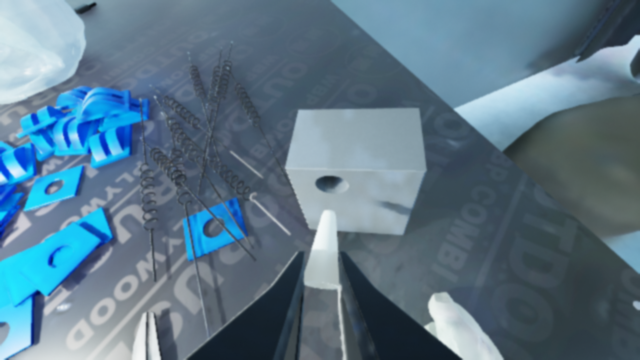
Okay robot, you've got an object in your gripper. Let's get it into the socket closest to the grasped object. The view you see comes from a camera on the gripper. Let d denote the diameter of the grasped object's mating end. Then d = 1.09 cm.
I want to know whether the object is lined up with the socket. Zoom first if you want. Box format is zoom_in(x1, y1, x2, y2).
zoom_in(250, 150, 410, 310)
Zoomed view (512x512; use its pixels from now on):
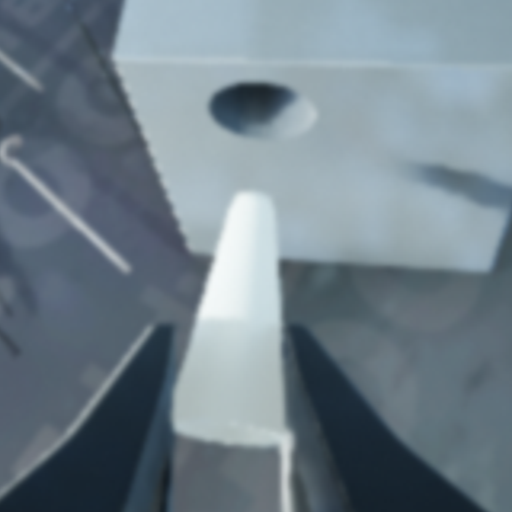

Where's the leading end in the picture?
(254, 195)

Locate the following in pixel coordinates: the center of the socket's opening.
(261, 112)

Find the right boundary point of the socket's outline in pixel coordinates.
(315, 118)

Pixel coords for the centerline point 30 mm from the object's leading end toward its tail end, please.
(229, 406)

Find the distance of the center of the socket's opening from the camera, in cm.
12.9 cm

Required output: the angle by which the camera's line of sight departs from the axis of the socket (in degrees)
58 degrees

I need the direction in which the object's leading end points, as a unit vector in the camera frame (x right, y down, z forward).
[0.12, -0.85, 0.51]

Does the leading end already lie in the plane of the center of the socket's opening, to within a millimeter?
no

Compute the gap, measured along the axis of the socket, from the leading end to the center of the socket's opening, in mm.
12.7 mm

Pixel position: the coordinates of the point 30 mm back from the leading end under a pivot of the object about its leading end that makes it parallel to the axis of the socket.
(231, 405)

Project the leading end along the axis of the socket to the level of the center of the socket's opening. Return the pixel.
(262, 121)

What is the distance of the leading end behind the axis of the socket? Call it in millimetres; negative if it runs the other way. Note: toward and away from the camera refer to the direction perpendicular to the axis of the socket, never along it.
2.5

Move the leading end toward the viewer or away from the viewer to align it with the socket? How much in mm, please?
toward, 2.5 mm

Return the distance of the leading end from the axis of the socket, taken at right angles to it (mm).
2.6 mm
